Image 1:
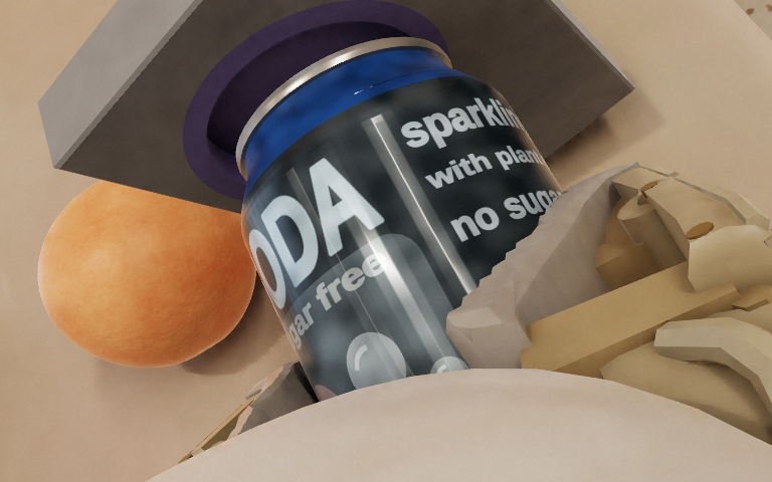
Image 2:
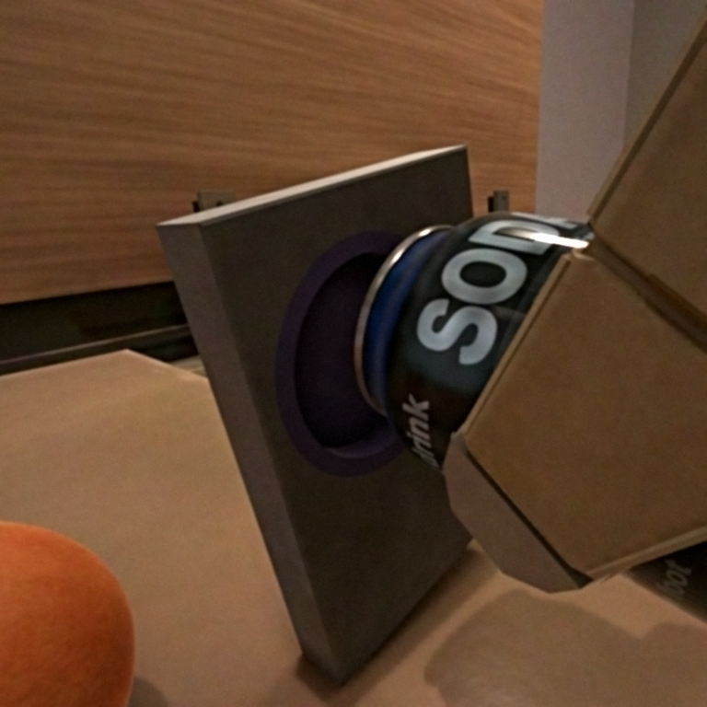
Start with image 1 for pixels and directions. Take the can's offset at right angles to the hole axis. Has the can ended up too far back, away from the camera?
No
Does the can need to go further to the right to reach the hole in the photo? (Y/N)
N
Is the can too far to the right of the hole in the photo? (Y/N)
Y
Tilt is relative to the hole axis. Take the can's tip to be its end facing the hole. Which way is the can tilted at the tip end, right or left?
Left
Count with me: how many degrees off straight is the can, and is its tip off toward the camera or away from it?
9 degrees, toward the camera.
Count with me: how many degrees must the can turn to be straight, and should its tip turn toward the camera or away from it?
9 degrees, away from the camera.
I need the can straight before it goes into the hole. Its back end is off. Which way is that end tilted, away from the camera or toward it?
Away from the camera.
